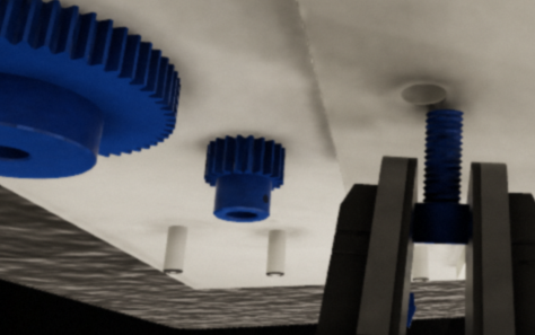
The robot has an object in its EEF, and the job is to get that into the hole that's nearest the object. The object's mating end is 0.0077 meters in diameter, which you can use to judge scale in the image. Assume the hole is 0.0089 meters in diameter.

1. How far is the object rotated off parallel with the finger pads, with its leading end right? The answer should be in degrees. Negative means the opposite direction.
-1
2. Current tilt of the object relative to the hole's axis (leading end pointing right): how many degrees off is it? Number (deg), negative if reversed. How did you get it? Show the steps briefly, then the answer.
Leading end at [444, 112]
20 mm back along its center line: [441, 210]
If it were straight, that would be at [449, 206]
The difference has a component of 7.6 px left
At about 5.08 px/mm, that's 7.6 / 5.08 = 1.5 mm
Its tail end leans asin(1.5 / 20) = 4° that way, so its leading end points right
So: 4
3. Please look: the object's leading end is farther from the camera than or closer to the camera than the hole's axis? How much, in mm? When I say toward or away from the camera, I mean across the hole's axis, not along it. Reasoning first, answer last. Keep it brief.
Leading end at [444, 112], hole at [423, 95]
Gap along the axis ≈ 2.2 mm
Pushed straight in, it lands at [444, 103]
Its miss has a component of 8.6 px farther from the camera
Scale that way ≈ 2.11 px/mm
Offset = 8.6 / 2.11 = 4.1 mm
So: Farther, 4.1 mm
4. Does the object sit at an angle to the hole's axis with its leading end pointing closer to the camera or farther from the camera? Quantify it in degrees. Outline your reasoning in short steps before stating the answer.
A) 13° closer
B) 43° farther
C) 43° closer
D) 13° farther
If it were straight, the object would be seen about 66° from end-on
It's seen about 79° from end-on
Its tail end leans 79 - 66 = 13° farther from the camera, so its leading end points closer to the camera
So: A
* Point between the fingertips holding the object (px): [442, 214]
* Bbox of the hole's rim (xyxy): [401, 85, 446, 104]
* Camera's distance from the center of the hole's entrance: 12.8 cm
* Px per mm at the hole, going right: 5.0
